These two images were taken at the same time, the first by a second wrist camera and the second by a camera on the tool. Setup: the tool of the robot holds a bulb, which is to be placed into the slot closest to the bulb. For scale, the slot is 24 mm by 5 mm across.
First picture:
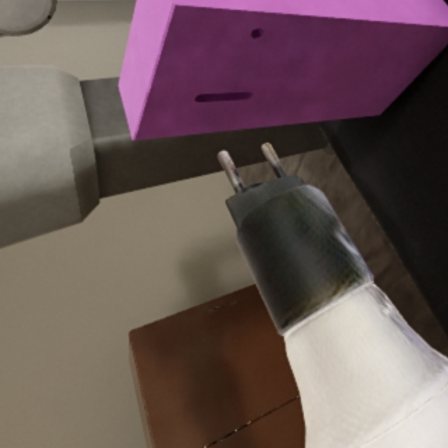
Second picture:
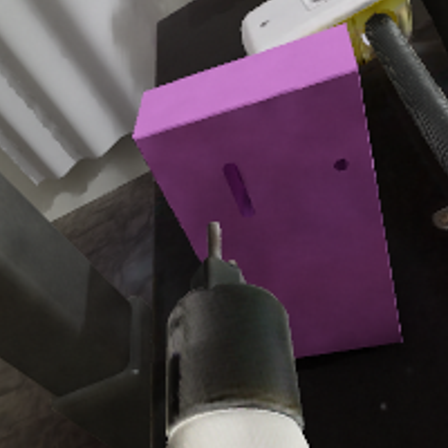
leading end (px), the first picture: [244, 148]
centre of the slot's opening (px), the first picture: [224, 97]
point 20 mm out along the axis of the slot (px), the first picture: [242, 140]
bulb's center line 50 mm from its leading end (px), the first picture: [308, 272]
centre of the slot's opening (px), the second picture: [239, 191]
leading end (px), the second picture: [222, 244]
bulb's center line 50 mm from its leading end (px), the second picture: [232, 387]
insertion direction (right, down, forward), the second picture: [0.06, -0.77, 0.64]
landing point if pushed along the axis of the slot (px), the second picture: [224, 203]
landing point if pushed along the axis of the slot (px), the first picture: [227, 106]
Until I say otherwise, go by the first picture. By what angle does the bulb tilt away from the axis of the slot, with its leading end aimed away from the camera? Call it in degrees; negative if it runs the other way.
1.3
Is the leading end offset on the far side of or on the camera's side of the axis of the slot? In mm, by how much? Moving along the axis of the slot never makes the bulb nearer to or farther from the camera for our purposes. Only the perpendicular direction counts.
far side, 7.2 mm
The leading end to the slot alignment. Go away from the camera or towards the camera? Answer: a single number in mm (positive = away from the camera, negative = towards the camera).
-7.2
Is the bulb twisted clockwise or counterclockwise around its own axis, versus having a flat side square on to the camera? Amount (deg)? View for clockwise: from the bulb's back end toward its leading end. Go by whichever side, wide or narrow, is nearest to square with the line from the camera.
clockwise, 34.8°
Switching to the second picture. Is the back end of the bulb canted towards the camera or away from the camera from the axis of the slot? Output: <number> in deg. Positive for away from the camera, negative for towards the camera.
2.2
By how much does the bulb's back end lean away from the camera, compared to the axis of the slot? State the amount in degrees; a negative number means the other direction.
2.2
